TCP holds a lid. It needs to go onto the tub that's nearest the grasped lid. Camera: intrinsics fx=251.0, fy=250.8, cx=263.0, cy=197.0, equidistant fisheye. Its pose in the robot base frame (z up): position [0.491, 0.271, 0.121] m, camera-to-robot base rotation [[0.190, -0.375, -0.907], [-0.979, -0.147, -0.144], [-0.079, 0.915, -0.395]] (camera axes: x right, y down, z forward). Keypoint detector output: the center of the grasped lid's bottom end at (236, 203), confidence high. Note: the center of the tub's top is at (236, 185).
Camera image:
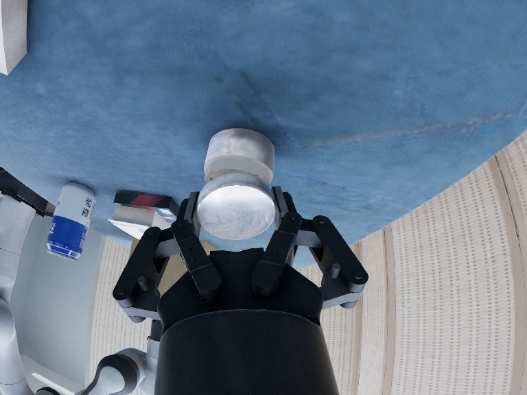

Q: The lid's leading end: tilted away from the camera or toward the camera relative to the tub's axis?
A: away
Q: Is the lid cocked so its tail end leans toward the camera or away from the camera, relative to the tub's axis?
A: toward
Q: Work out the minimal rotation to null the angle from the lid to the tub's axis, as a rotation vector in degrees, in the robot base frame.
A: [-5, -27, 0]
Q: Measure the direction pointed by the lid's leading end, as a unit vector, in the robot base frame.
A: [-0.45, 0.09, -0.89]
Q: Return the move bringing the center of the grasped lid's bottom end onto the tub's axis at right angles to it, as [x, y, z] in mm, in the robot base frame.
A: [0.1, 1.5, 0.0]
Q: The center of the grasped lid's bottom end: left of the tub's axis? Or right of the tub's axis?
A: right
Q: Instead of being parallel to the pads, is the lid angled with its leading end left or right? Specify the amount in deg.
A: 0 degrees
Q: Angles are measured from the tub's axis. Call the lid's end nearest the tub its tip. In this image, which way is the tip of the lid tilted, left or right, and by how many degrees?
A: Left, 6 degrees
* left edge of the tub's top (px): (203, 181)
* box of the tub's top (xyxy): [204, 169, 269, 198]
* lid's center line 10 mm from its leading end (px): (236, 212)
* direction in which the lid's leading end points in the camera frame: [-0.10, -0.66, 0.75]
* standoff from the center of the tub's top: 15.2 mm
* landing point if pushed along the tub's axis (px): (238, 185)
